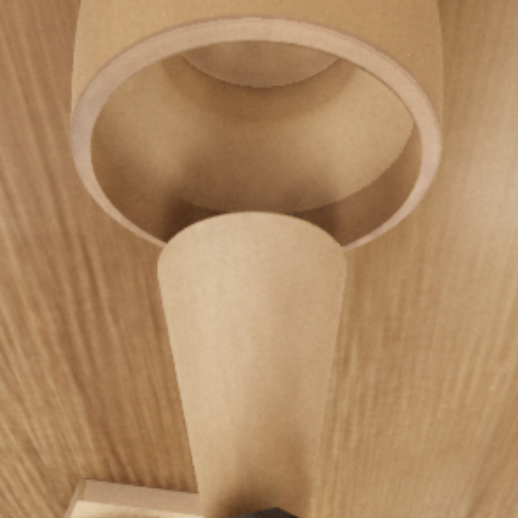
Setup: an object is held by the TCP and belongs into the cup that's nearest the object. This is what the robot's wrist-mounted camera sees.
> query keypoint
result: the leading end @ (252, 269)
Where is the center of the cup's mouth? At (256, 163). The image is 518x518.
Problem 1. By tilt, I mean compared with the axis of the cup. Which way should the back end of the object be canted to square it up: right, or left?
It should be canted left.
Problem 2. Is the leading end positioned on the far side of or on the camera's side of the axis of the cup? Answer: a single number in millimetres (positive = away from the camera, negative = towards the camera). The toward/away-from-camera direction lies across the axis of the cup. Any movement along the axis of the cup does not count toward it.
8
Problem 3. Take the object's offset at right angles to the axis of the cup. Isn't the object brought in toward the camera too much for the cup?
No
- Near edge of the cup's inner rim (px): (258, 38)
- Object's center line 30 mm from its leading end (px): (255, 476)
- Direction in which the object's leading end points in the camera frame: [-0.02, -0.92, 0.39]
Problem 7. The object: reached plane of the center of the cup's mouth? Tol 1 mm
No
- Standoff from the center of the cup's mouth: 11 mm
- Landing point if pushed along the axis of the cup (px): (253, 203)
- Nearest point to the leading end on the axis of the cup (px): (255, 232)
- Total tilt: 2 degrees
